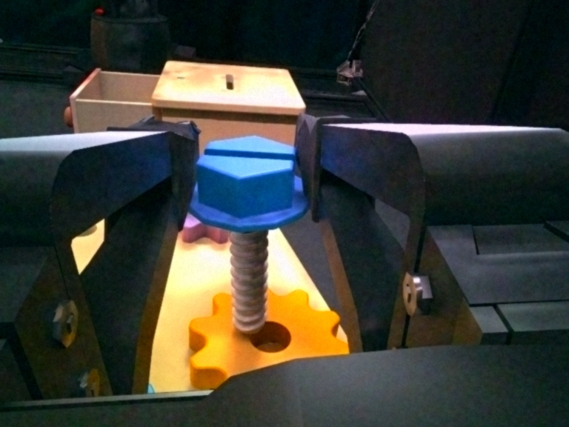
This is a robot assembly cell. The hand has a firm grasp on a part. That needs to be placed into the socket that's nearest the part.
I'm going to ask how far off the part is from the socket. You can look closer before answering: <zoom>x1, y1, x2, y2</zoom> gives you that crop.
<zoom>130, 180, 340, 390</zoom>
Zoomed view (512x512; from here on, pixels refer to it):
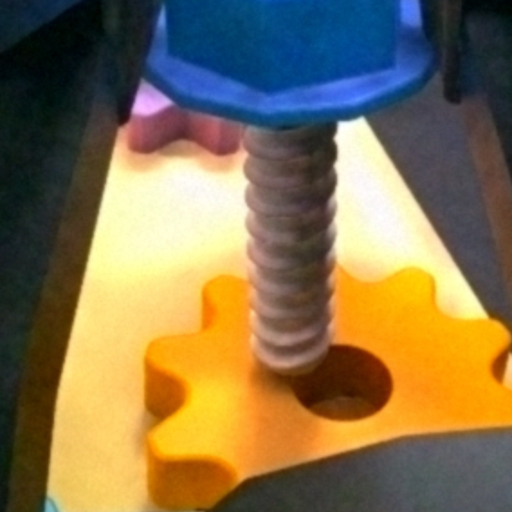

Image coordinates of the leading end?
(292, 346)

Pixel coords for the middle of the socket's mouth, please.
(342, 381)

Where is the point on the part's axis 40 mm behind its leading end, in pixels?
(289, 90)

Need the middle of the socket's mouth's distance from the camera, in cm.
15.5 cm

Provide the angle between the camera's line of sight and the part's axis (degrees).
45.8°

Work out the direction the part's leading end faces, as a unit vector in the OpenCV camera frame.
[-0.03, 0.86, 0.51]

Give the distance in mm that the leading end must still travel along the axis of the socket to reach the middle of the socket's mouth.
3.2 mm

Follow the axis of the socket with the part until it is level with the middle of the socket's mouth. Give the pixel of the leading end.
(290, 363)

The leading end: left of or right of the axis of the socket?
left

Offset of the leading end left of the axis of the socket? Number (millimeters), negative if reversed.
7.1

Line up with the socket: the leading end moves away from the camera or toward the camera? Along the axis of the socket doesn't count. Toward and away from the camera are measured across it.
toward

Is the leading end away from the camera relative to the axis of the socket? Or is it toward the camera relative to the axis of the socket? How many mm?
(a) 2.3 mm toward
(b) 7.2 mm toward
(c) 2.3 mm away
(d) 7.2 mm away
c

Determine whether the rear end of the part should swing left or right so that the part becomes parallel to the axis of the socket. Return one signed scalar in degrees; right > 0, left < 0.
4.1

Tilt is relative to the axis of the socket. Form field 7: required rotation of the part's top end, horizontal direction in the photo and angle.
Right, 4.1°

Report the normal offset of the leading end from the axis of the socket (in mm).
7.5 mm
